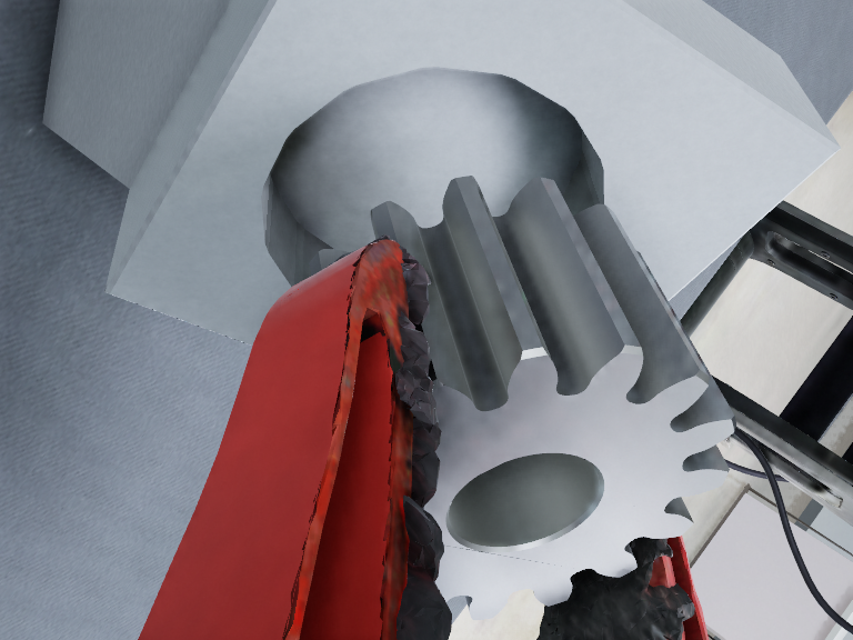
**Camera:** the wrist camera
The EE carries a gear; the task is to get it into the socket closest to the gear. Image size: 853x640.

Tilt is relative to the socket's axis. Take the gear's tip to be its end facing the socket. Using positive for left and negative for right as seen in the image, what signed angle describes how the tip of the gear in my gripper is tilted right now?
7°
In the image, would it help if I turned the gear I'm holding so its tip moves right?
Yes
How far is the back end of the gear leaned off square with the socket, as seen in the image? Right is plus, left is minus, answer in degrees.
7°
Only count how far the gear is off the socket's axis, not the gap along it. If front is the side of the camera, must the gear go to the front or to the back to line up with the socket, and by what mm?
To the back, 1 mm.
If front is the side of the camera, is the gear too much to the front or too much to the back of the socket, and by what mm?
Too much to the front, 1 mm.
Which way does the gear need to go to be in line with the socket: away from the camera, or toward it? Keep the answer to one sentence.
It needs to go away from the camera.
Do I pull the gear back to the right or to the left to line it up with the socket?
left
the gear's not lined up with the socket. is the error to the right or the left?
to the right
